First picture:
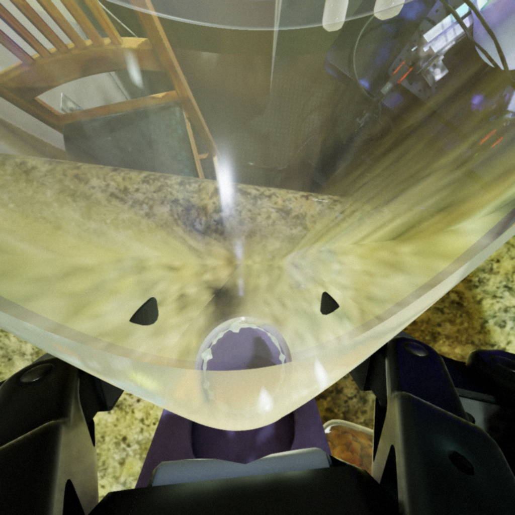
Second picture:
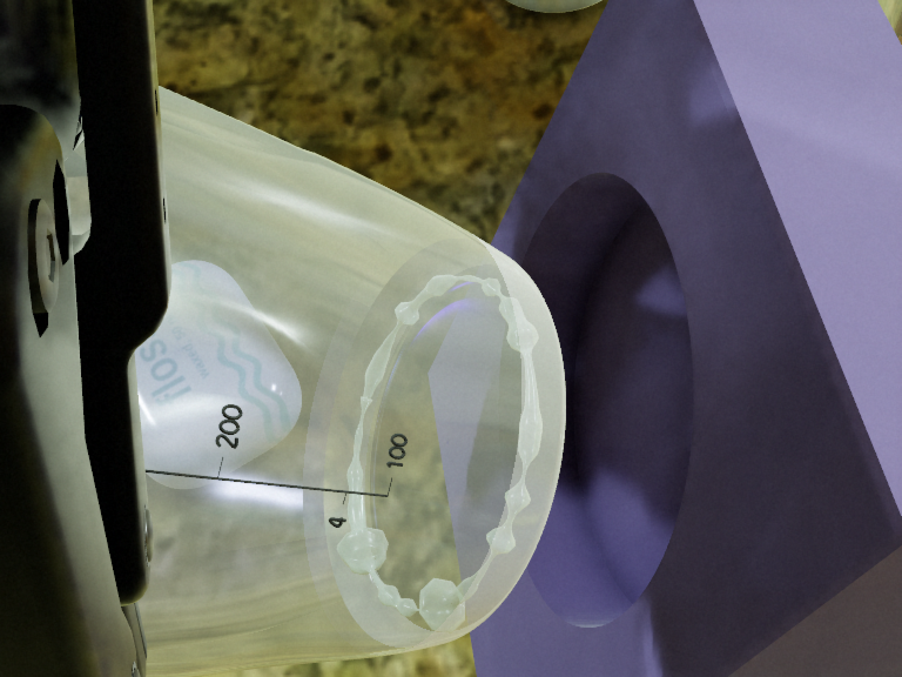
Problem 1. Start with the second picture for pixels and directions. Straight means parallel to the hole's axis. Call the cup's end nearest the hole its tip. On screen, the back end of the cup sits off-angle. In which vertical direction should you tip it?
Down
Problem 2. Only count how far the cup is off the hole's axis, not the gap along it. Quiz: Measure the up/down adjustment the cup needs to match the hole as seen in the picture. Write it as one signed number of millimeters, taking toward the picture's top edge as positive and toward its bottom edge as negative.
+8.4 mm
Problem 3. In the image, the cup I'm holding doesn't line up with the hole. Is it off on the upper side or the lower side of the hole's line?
lower
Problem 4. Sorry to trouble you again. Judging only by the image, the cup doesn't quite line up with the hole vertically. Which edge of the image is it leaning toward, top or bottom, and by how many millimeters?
Bottom, 8.4 mm
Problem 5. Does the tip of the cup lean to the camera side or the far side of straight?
It leans to the far side, by 13°.
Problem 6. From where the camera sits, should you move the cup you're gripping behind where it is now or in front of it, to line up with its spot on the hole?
In front
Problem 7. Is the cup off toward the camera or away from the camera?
away from the camera
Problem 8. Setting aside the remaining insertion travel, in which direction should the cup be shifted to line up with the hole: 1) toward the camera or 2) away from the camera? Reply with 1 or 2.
1
